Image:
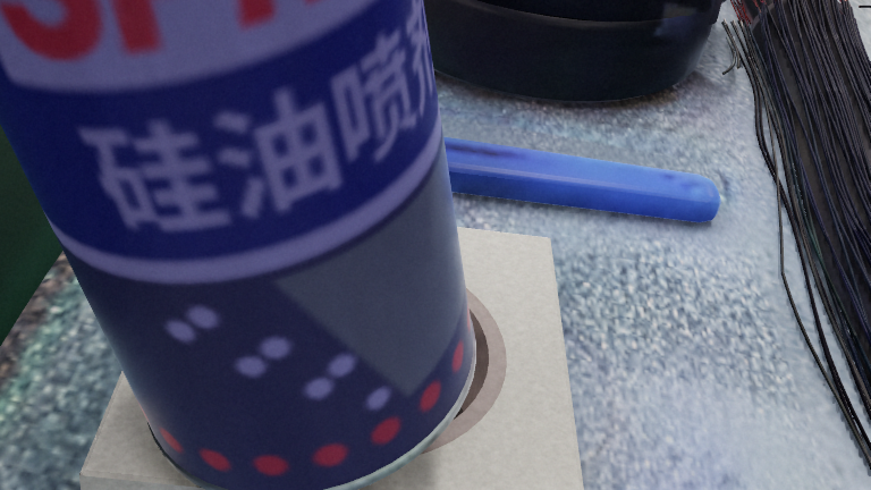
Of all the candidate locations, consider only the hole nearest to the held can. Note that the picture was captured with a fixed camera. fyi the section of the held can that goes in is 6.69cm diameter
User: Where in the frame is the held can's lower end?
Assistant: (312, 365)

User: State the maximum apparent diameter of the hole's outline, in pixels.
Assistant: 296 px

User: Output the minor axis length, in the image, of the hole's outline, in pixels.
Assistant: 195 px

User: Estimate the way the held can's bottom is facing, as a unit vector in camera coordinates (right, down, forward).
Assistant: [0.13, 0.75, 0.65]

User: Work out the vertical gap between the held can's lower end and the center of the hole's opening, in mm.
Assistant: 14 mm

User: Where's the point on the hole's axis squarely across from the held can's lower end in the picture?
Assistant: (348, 293)

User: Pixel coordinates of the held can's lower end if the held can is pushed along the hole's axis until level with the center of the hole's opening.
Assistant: (308, 413)

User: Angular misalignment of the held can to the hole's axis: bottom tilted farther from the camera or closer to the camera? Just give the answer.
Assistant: farther

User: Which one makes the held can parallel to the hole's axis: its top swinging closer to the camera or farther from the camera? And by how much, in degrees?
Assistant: farther, 5 degrees

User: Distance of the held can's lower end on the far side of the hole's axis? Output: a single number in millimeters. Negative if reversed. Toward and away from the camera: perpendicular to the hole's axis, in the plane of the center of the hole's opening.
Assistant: -25

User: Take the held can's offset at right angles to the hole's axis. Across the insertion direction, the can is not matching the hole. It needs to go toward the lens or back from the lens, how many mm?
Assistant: Back from the lens, 25 mm.

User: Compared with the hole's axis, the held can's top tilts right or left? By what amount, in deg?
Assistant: left, 15 degrees

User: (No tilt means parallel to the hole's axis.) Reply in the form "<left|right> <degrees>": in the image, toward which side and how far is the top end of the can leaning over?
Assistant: left 15
